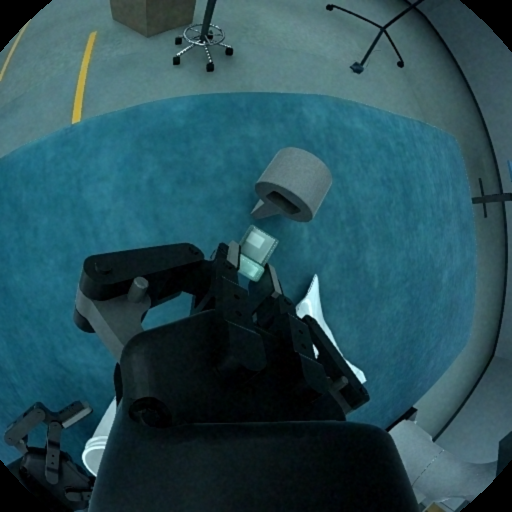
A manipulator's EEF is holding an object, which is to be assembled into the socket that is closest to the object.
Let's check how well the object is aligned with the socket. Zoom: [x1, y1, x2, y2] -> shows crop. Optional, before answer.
[190, 150, 350, 310]
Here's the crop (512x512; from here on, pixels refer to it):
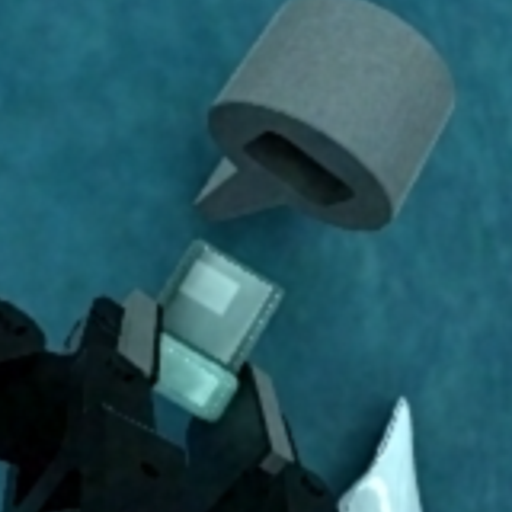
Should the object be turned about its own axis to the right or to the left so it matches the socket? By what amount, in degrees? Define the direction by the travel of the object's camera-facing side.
Right, 15 deg
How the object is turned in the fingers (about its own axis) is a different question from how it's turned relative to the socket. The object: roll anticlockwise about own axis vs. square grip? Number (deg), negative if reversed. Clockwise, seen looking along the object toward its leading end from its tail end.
+16
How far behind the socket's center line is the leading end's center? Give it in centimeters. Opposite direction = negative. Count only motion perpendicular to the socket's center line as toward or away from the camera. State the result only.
-0.3
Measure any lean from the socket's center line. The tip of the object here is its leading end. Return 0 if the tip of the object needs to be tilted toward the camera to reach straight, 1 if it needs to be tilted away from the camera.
1
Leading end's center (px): (238, 268)
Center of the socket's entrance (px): (297, 171)
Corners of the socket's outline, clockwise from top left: (238, 149), (271, 127), (361, 195), (319, 208)
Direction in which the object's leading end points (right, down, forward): [0.51, -0.86, 0.05]
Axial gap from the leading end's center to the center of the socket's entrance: 2.8 cm
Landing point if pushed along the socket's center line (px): (300, 167)
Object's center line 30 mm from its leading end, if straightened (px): (167, 384)
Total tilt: 5 deg
